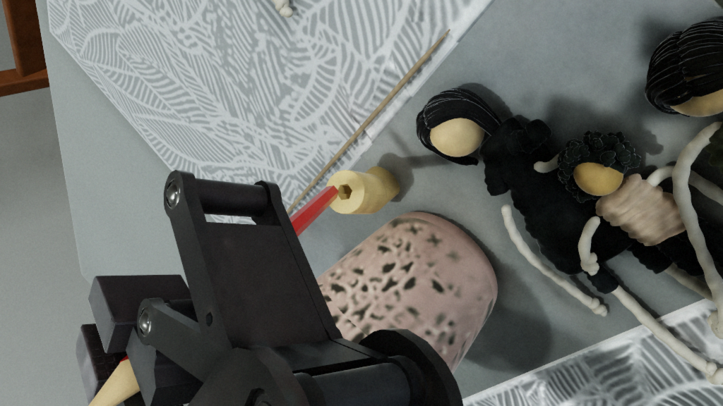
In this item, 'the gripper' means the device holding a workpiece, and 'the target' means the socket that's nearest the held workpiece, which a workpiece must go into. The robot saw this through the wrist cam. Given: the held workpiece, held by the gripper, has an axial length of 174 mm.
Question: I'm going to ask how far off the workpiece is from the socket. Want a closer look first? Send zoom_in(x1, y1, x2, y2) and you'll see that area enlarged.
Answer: zoom_in(280, 140, 380, 240)
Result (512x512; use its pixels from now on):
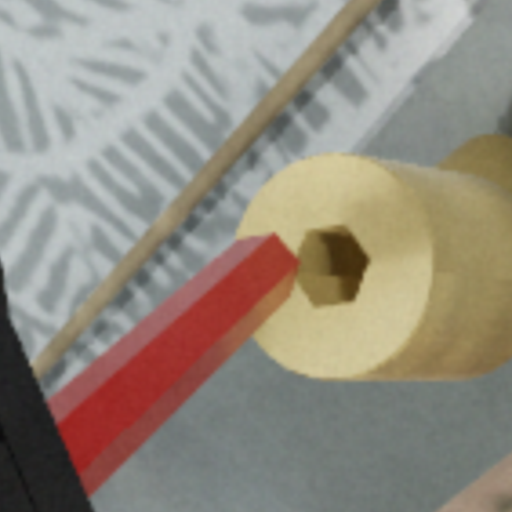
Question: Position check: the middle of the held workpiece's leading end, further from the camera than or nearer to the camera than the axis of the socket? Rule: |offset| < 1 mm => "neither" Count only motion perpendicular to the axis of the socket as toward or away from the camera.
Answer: further
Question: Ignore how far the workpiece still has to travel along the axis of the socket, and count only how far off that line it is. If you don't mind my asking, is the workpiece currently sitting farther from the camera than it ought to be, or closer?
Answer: farther
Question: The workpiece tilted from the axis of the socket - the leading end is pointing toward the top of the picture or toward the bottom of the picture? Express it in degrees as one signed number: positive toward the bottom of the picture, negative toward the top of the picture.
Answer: -14
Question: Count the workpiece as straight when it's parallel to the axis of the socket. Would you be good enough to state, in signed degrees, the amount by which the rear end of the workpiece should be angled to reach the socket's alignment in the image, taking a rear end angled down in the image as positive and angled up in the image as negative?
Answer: -14°
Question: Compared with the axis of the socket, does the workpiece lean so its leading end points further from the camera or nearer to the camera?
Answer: further
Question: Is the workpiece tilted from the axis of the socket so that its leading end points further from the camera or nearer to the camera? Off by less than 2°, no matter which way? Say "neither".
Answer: further
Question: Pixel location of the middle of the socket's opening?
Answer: (330, 266)
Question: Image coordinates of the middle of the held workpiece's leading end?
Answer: (266, 266)
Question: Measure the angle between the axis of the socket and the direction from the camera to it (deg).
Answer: 27°
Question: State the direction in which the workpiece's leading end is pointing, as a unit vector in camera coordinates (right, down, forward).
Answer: [0.19, -0.25, 0.95]
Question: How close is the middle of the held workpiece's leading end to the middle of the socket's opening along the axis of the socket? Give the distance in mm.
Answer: 10.0 mm
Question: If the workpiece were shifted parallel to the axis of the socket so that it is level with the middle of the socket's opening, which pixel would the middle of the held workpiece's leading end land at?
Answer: (313, 270)
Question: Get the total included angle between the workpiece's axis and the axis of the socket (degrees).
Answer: 20°
